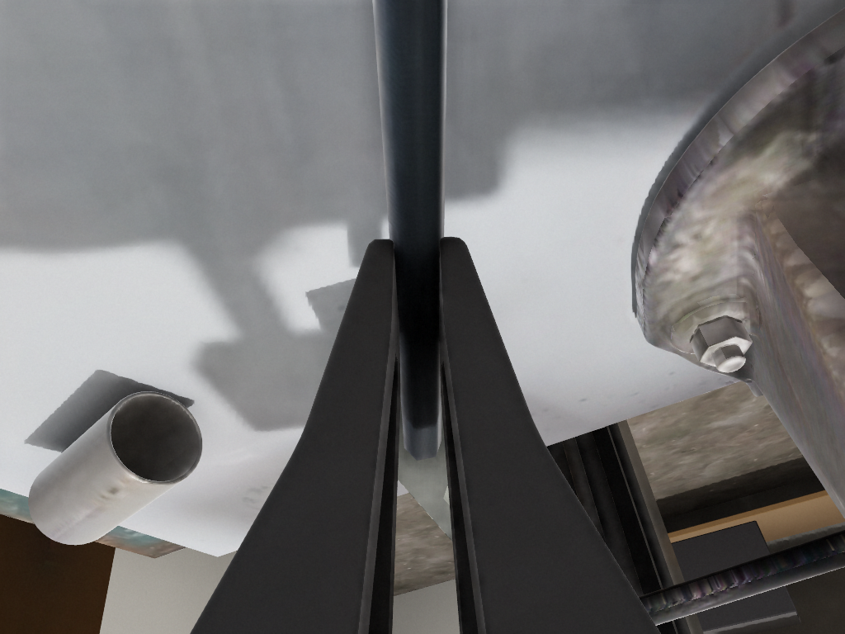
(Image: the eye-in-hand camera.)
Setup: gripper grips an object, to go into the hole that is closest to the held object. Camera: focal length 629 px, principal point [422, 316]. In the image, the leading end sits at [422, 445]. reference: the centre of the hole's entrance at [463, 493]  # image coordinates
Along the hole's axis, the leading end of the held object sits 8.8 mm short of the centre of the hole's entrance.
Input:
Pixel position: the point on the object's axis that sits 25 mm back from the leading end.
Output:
[420, 368]
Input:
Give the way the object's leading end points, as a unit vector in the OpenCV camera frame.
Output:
[0.02, 0.67, 0.74]
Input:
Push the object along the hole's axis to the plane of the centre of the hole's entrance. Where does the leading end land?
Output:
[422, 440]
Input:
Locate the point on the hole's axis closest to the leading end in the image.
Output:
[466, 501]
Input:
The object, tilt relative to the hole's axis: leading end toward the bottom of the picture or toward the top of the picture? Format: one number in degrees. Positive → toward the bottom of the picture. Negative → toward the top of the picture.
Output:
+36.7
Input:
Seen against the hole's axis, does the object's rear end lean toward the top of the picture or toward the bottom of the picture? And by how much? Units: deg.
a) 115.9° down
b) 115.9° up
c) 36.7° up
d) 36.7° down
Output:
c
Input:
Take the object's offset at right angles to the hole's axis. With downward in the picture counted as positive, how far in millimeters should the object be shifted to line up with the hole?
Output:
+11.1 mm
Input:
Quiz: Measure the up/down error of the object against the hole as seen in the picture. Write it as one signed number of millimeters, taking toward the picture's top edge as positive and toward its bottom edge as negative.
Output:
+11.1 mm
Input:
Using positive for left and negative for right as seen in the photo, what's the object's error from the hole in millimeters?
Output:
+8.6 mm
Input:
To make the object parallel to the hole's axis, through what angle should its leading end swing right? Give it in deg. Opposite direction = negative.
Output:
-0.7
